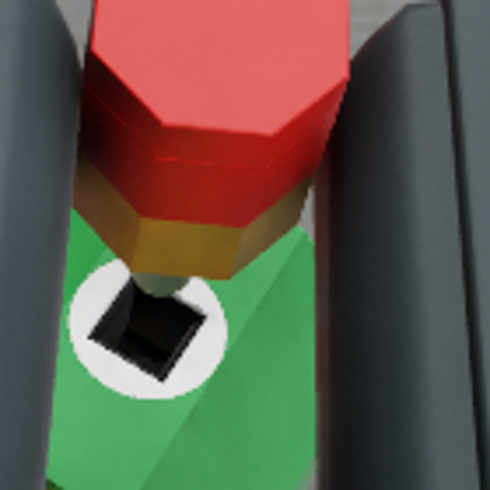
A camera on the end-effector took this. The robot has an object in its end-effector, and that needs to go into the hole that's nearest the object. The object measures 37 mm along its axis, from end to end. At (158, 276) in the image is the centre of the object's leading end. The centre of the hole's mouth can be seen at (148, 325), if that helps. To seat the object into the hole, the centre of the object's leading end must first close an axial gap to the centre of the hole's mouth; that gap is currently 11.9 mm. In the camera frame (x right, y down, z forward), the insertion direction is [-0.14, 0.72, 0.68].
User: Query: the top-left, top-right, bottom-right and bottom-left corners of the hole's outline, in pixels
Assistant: (135, 275), (203, 316), (162, 377), (92, 334)

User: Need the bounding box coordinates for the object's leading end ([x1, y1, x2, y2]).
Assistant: [129, 248, 188, 304]

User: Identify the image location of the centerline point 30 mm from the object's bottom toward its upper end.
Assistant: (208, 75)

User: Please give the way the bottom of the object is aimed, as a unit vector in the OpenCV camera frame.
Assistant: [-0.11, 0.63, 0.77]

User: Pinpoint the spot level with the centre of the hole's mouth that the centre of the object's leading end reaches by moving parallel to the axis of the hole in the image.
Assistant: (139, 356)

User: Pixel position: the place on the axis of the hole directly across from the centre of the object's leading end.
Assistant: (168, 245)

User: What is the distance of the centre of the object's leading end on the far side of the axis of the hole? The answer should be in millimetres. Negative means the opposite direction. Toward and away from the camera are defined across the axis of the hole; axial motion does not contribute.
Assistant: -2.9

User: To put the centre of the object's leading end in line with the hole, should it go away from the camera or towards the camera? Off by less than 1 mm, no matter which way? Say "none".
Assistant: Away

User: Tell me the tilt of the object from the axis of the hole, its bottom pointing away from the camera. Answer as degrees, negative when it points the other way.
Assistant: 7

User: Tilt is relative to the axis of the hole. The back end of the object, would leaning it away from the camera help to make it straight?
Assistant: Yes

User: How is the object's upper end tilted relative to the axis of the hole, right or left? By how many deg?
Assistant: 0°

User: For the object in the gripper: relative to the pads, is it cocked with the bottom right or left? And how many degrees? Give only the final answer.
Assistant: 0°
